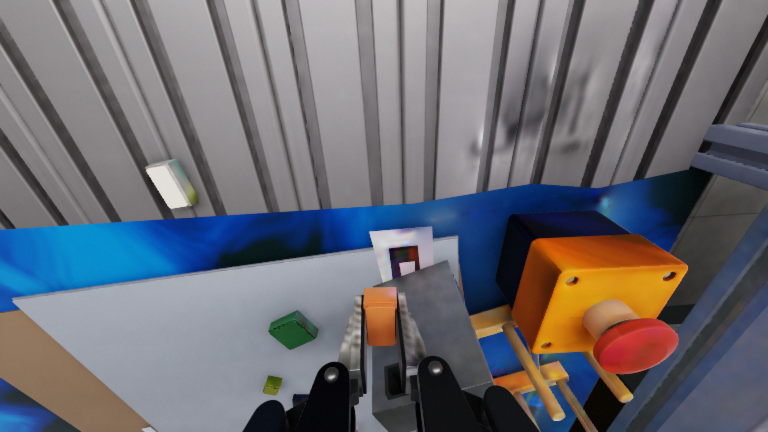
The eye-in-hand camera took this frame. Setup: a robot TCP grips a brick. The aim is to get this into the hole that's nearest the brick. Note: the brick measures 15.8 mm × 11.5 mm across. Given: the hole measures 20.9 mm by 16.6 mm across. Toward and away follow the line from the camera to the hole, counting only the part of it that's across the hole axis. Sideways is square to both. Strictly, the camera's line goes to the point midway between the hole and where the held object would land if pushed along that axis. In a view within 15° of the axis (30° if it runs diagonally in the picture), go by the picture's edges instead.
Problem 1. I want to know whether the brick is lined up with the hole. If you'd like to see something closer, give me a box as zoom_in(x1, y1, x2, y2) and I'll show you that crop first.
zoom_in(300, 272, 460, 432)
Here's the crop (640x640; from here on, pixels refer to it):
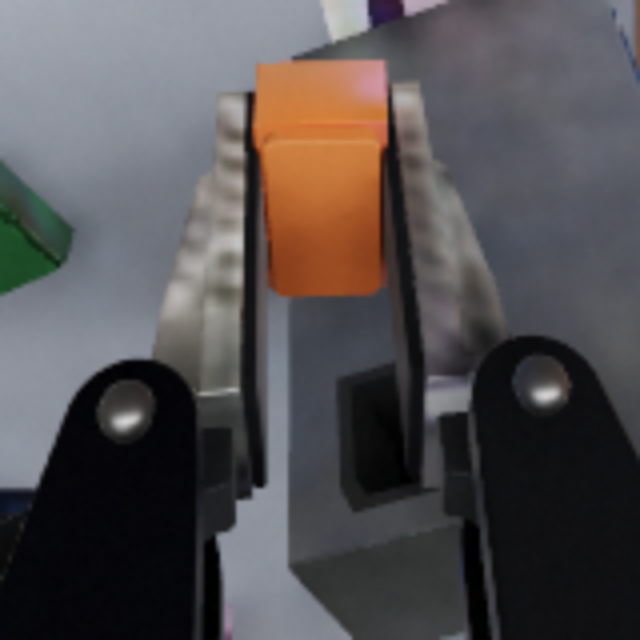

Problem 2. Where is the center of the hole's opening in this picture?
(417, 421)

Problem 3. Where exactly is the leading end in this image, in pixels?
(326, 262)

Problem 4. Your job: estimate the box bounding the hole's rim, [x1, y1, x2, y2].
[350, 349, 492, 498]

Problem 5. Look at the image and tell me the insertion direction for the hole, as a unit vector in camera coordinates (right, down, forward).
[0.41, 0.79, 0.46]

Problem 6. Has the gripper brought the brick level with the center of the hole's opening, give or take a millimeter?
No

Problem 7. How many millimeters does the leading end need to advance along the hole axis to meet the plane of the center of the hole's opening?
36.9 mm

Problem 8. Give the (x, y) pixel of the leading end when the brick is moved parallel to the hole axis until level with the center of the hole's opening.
(428, 407)

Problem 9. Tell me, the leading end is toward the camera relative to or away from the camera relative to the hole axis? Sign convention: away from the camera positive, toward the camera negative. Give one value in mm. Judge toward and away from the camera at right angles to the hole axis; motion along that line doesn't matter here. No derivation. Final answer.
0.4

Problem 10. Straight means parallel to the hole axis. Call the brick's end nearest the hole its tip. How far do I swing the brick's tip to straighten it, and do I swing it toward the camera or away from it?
14°, toward the camera

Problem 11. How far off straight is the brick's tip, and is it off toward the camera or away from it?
14°, away from the camera
